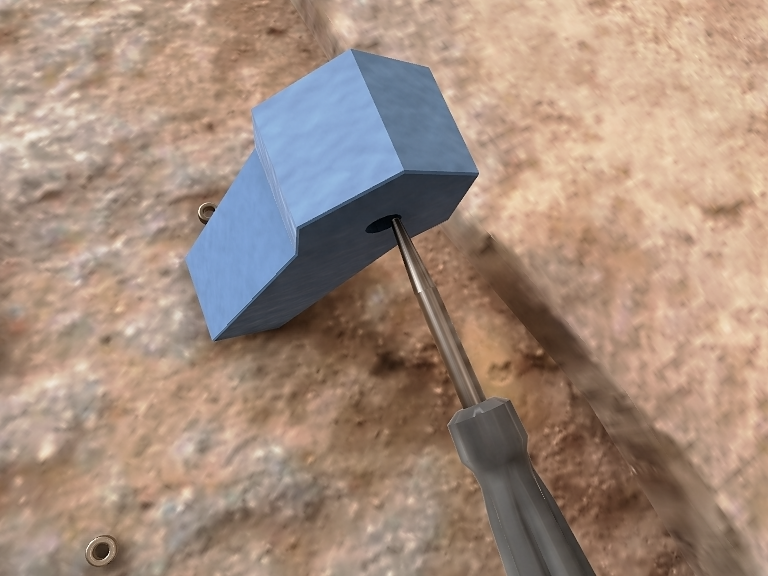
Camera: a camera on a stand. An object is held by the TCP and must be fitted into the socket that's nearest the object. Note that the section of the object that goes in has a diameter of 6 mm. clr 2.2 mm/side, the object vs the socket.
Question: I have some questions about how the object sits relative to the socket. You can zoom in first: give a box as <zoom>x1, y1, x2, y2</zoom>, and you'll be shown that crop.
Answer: <zoom>320, 150, 500, 330</zoom>
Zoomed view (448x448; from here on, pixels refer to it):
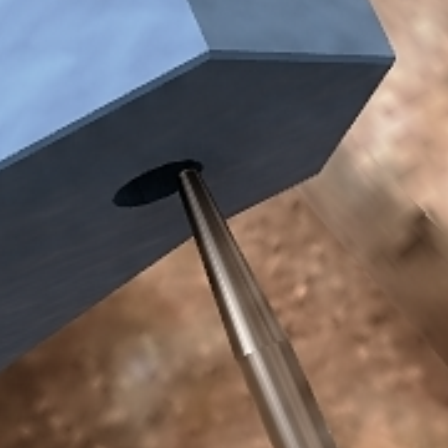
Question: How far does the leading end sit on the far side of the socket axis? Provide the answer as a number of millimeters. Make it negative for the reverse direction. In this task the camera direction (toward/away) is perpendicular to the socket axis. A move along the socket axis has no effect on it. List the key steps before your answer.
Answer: Leading end at (184, 172), socket at (158, 184)
Gap along the axis ≈ 0.6 mm
Pushed straight in, it lands at (182, 167)
Its miss has a component of 5.9 px to the near side
Scale that way ≈ 3.05 px/mm
Offset = 5.9 / 3.05 = 1.9 mm
=> -1.9
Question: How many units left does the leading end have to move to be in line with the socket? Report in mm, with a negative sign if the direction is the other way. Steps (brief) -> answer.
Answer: Leading end at (184, 172), socket at (158, 184)
Gap along the axis ≈ 0.6 mm
Pushed straight in, it lands at (182, 167)
Its miss has a component of 29.4 px right
Scale that way ≈ 9.49 px/mm
Offset = 29.4 / 9.49 = 3.1 mm
=> 3.1
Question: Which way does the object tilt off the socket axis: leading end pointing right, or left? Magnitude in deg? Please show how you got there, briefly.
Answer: Leading end at (184, 172)
20 mm back along its center line: (260, 344)
If it were straight, that would be at (258, 344)
The difference has a component of 1.6 px right
At about 9.86 px/mm, that's 1.6 / 9.86 = 0.2 mm
Its tail end leans asin(0.2 / 20) = 1° that way, so its leading end points left
=> left, 1°
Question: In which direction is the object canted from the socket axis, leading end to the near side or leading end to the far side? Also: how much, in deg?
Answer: near side, 1°
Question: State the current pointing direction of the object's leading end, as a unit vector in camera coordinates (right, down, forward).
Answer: [-0.38, -0.90, 0.20]
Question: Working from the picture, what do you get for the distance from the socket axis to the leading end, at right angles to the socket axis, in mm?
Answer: 3.7 mm
